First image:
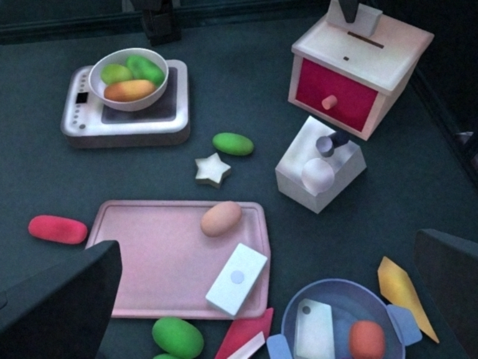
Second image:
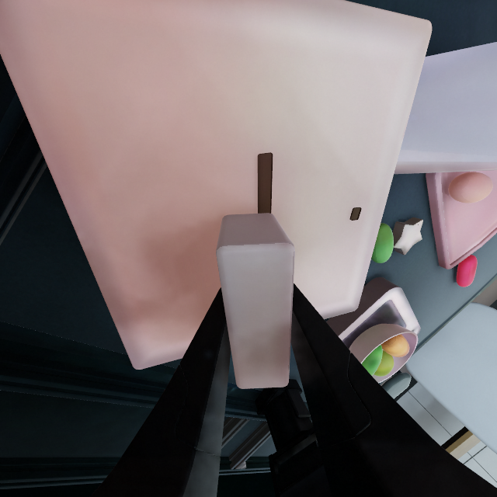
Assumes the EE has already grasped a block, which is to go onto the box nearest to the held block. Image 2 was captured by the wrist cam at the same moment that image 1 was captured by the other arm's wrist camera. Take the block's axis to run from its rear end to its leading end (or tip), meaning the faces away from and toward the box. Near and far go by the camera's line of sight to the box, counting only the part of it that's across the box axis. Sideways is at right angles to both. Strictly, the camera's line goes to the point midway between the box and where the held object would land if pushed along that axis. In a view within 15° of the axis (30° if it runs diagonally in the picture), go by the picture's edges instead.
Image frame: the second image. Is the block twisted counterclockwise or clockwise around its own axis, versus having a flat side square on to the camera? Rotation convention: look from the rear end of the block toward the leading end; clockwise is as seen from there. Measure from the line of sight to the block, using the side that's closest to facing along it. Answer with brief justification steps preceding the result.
Across its leading end, its midline runs from (229, 282) to (275, 279)
Square to the camera, that would run from (229, 282) to (275, 278)
So it's rolled about 2° clockwise
=> clockwise
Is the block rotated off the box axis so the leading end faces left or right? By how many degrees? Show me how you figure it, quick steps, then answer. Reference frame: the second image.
Leading end at (252, 280)
30 mm back along its center line: (256, 327)
If it were straight, that would be at (277, 323)
The difference has a component of 18.0 px left
At about 2.62 px/mm, that's 18.0 / 2.62 = 6.9 mm
Its rear end leans asin(6.9 / 30) = 13° that way, so its leading end points right
=> right, 13°
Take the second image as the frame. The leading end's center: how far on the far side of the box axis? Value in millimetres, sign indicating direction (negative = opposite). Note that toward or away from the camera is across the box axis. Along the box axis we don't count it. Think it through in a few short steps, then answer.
The second image: leading end at (252, 280), box at (265, 221)
The first image: leading end at (349, 27), box at (364, 40)
Let g be the gap along the axis, d the offset away from the second image's camera, and s the offset to the right in the second image
s ≈ -23.8 mm
In the second image it looks 12.5 mm out along the axis: 0.47 g + 0.85 d + 0.24 s = 12.5
In the first image it looks 12.3 mm out along the axis: 0.82 g - 0.19 d - 0.54 s = 12.3
Solving: g = 3.8 mm, d = 19.3 mm
=> 19.3
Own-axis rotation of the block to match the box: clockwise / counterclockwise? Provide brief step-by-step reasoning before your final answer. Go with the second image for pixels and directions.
Across its leading end, its midline runs from (229, 282) to (275, 279)
Matched to the box, that would run from (229, 281) to (275, 279)
So it's rolled about 2° counterclockwise
=> clockwise
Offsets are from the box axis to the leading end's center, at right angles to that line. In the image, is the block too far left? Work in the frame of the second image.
Yes
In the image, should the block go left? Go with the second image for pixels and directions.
No
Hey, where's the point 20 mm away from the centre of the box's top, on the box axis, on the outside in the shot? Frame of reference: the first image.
(368, 28)
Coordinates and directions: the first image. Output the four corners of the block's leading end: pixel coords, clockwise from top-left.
(324, 21), (330, 17), (374, 33), (369, 38)
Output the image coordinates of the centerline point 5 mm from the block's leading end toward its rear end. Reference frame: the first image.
(350, 24)
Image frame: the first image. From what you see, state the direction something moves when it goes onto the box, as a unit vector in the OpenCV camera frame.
[0.00, 0.55, 0.84]
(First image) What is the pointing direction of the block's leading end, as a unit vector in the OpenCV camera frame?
[-0.14, 0.72, 0.68]
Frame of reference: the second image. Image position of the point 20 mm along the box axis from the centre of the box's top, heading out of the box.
(285, 236)
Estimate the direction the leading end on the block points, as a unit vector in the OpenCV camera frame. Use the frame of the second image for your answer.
[-0.04, -0.44, 0.90]
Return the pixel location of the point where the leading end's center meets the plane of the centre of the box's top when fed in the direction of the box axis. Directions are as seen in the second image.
(250, 276)
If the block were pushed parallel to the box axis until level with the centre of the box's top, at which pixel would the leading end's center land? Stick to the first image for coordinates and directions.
(348, 29)
